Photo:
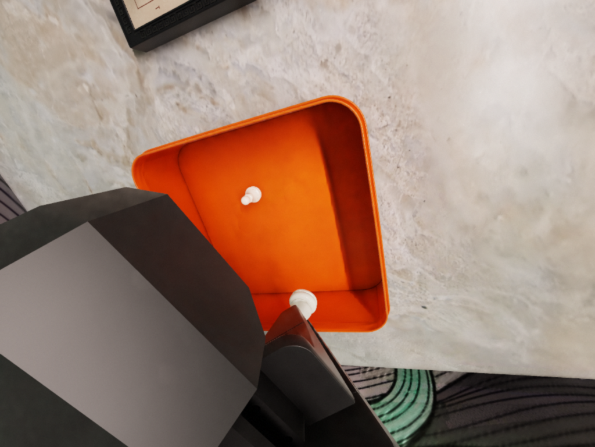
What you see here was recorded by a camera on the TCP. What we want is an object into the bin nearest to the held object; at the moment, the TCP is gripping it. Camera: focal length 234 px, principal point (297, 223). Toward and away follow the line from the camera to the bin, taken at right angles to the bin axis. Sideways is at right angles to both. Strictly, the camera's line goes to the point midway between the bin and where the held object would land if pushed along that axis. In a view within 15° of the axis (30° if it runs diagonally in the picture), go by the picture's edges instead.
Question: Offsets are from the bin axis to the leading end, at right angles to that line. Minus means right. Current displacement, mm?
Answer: -44.8 mm
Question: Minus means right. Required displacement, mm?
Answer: 44.8 mm
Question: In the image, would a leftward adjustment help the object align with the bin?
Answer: Yes
